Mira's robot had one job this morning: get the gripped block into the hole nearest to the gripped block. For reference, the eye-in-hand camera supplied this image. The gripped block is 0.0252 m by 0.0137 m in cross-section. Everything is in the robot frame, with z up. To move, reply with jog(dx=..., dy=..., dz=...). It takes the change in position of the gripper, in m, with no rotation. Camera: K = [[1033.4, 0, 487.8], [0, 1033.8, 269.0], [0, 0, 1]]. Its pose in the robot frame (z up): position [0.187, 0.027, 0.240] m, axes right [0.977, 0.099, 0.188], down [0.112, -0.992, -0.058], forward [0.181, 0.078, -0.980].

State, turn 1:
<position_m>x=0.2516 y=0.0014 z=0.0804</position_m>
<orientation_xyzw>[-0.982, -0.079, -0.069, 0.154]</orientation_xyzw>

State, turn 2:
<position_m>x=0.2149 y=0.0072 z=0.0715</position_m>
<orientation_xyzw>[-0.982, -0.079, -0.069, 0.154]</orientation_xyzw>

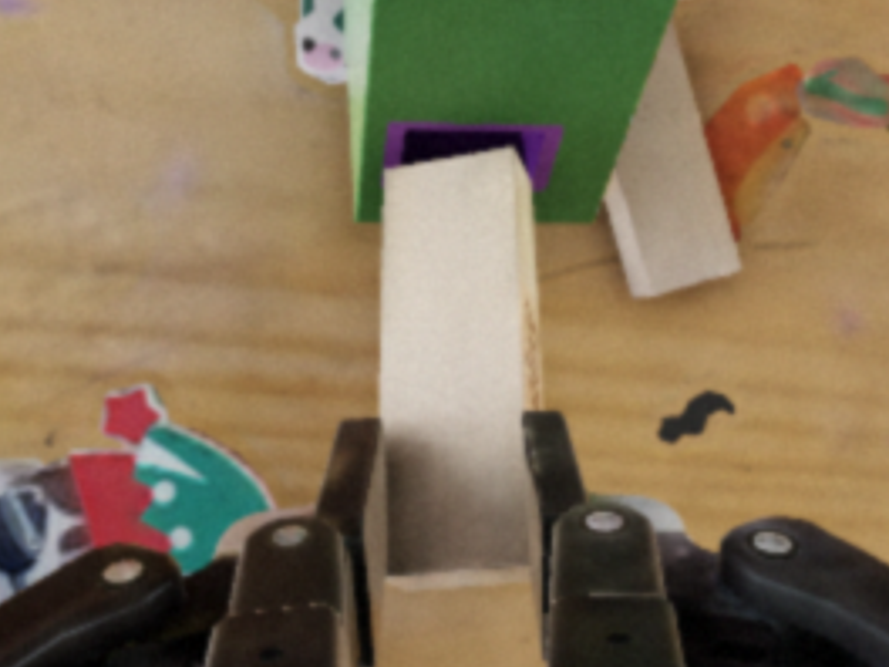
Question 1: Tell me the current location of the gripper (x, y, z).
x=0.2149 y=0.0072 z=0.0715

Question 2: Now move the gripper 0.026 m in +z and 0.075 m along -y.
jog(dx=0.0000, dy=-0.0750, dz=0.0260)

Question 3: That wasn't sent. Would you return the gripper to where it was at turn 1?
jog(dx=0.0367, dy=-0.0058, dz=0.0089)
